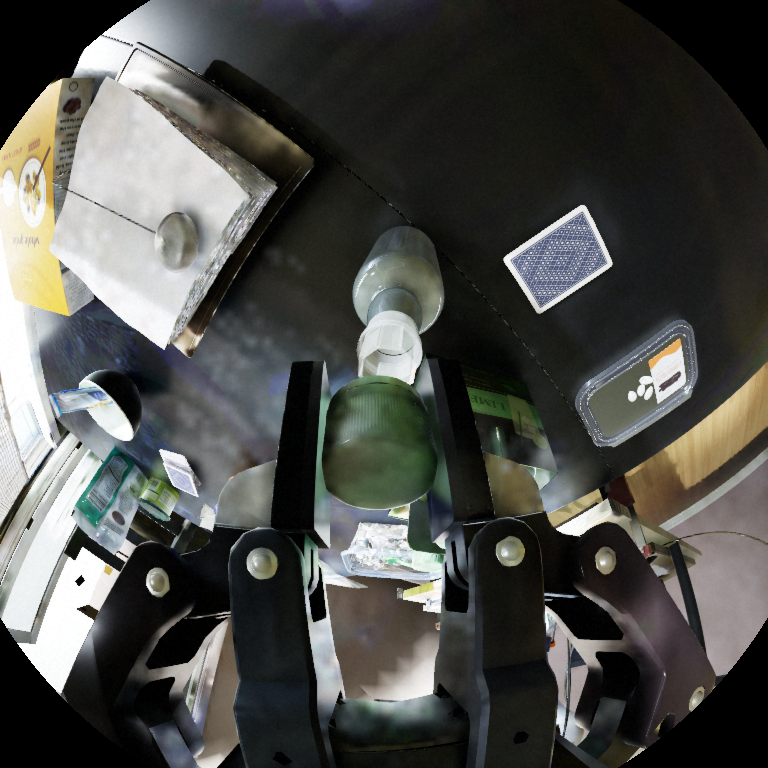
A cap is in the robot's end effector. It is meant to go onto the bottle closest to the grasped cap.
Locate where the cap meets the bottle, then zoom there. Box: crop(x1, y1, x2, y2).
crop(250, 250, 510, 510)
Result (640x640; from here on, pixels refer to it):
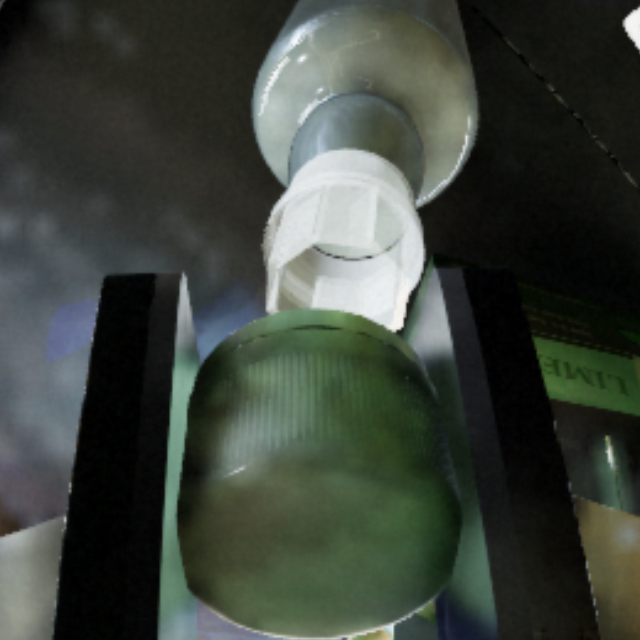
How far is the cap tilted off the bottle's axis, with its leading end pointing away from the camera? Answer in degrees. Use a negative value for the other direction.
6
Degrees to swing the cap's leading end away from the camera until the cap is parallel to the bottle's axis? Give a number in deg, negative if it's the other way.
-6
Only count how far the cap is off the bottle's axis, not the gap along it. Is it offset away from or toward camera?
Toward
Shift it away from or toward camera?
Away
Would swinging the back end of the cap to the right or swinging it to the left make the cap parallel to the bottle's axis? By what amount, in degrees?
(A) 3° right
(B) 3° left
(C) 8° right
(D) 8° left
D
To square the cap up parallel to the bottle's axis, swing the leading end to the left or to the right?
Right
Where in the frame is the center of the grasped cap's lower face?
(312, 411)
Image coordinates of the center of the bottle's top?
(336, 295)
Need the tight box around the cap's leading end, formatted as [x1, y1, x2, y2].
[190, 306, 433, 496]
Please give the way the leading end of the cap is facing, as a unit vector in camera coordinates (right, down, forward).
[-0.05, -0.55, 0.84]
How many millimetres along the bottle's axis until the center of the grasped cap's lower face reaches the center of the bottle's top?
29 mm
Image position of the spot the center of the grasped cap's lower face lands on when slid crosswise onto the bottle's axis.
(312, 453)
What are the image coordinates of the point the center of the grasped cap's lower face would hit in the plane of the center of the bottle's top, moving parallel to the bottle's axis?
(337, 256)
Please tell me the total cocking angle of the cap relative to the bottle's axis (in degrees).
10
